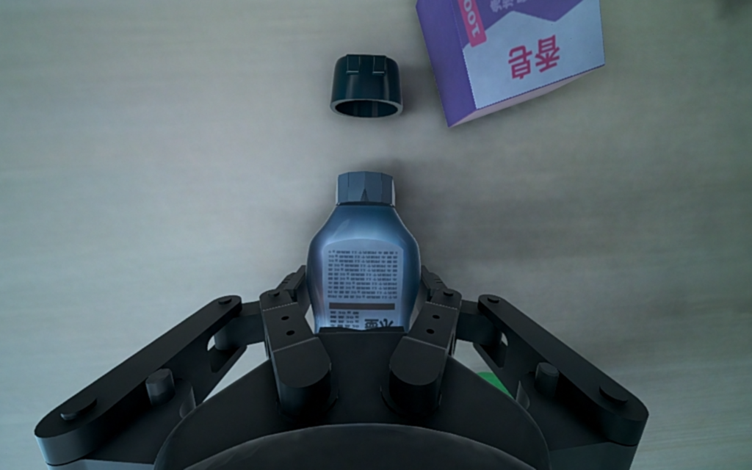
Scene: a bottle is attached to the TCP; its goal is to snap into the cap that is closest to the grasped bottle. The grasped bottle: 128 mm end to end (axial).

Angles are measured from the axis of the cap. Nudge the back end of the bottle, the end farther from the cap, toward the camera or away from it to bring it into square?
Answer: Away from it

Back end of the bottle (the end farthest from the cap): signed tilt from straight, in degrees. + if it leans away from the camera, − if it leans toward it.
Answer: -15°

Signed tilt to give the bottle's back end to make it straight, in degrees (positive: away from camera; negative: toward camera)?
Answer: +15°
